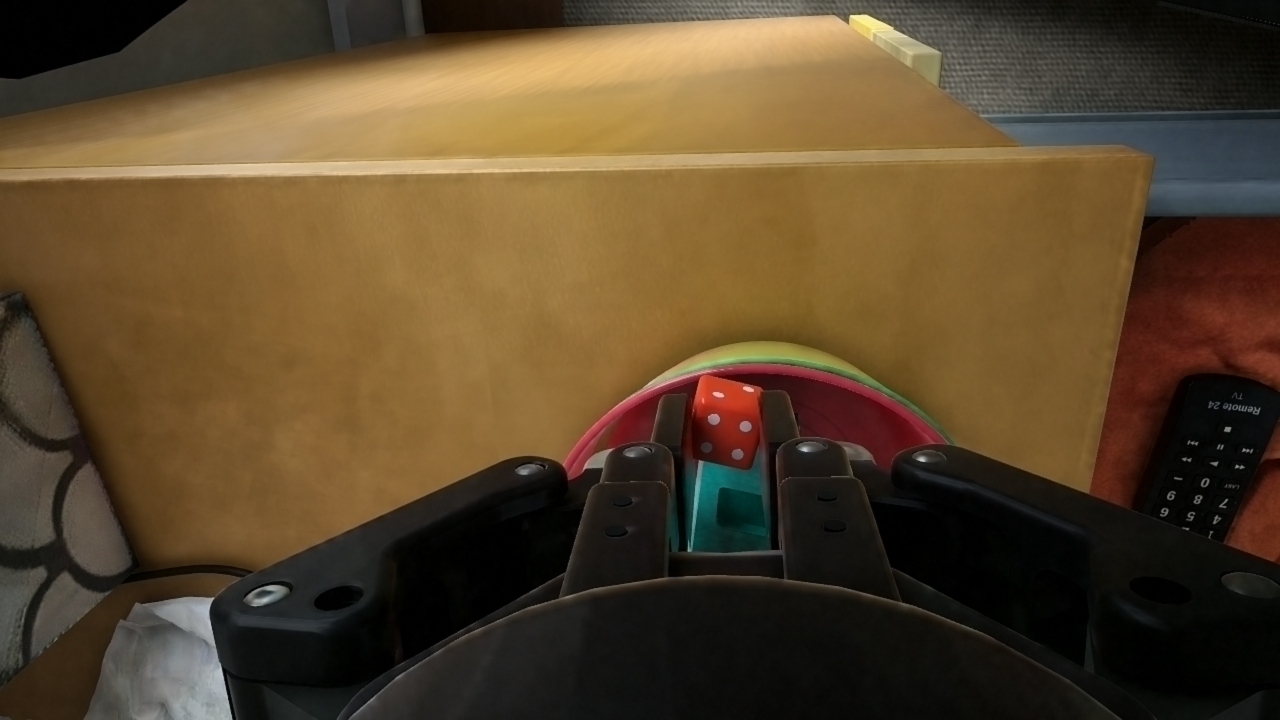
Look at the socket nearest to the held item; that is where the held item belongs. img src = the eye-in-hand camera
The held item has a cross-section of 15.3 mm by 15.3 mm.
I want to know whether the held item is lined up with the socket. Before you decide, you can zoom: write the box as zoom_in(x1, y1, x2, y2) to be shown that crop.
zoom_in(520, 310, 830, 620)
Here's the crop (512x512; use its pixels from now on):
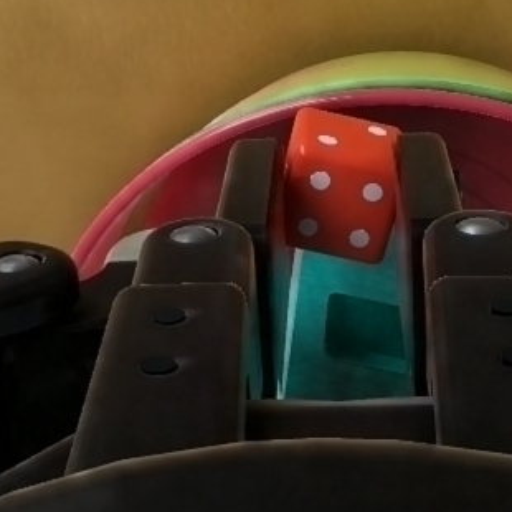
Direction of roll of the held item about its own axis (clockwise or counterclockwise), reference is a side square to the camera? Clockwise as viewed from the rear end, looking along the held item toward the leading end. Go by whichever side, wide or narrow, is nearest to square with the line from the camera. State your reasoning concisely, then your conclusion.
Across its leading end, its midline runs from (272, 221) to (379, 245)
Square to the camera, that would run from (273, 217) to (379, 248)
So it's rolled about 7° counterclockwise
=> counterclockwise
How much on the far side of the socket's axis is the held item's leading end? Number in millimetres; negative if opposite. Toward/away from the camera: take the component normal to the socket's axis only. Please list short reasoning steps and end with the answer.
Leading end at (326, 233), socket at (383, 334)
Gap along the axis ≈ 15.7 mm
Pushed straight in, it lands at (304, 325)
Its miss has a component of 12.6 px to the near side
Scale that way ≈ 3.81 px/mm
Offset = 12.6 / 3.81 = 3.3 mm
=> -3.3
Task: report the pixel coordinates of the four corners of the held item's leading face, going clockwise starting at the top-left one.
(274, 197), (377, 220), (381, 271), (270, 246)
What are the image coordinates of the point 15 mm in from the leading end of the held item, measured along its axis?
(352, 137)
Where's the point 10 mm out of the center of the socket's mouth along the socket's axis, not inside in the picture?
(399, 276)
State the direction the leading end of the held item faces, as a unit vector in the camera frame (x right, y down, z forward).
[-0.20, 0.91, 0.37]
